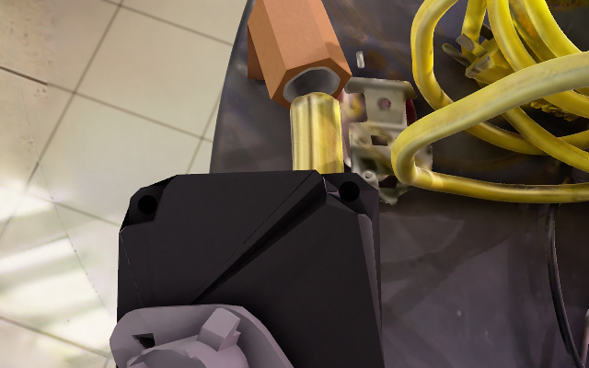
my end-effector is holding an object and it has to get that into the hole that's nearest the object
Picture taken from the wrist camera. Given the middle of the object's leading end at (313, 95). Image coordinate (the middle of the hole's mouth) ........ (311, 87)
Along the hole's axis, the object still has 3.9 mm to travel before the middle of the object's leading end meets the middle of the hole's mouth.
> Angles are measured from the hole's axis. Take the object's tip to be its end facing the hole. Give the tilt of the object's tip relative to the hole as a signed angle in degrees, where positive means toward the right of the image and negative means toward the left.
+15°

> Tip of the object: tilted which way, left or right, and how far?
15° to the right

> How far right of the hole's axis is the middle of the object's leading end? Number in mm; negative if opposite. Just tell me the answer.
-0.2

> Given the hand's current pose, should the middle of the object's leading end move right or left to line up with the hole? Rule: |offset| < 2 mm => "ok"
ok

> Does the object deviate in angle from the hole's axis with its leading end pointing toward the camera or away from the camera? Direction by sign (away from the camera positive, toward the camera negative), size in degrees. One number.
-16
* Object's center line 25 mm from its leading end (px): (317, 160)
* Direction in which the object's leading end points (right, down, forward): [-0.05, -0.98, 0.18]
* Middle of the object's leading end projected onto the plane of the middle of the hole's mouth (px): (310, 87)
